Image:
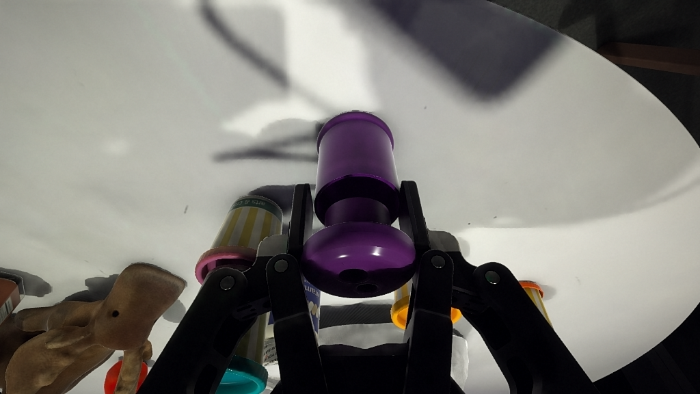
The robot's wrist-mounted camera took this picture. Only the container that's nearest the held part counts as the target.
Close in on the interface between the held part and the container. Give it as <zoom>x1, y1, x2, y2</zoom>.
<zoom>240, 100, 470, 330</zoom>
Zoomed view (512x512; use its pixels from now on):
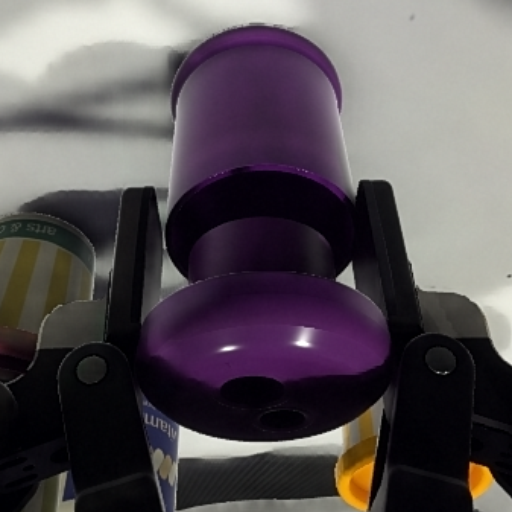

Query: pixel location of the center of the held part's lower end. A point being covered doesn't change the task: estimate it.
(261, 262)

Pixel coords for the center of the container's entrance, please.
(262, 240)

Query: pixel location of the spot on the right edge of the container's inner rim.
(354, 236)

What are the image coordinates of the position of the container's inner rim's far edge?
(265, 299)

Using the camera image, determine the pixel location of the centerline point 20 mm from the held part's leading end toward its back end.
(263, 352)

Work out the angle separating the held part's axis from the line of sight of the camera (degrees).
54.3

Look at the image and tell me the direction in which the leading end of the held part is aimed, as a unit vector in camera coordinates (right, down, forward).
[-0.01, -0.77, 0.64]

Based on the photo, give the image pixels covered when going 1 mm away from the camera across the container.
3.2

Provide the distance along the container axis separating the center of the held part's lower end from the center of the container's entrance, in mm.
11.0

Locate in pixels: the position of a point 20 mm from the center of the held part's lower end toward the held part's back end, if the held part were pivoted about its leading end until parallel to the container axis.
(264, 345)

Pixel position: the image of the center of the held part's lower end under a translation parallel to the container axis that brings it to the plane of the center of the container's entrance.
(259, 224)

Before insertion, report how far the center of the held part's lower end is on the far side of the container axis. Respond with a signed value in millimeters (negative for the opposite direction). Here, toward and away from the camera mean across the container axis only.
-4.9

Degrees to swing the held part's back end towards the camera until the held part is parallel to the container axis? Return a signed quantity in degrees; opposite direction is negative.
6.8

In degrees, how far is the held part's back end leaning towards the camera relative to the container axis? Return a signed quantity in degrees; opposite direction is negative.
-6.8

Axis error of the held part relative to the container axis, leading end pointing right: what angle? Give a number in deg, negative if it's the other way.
0.5
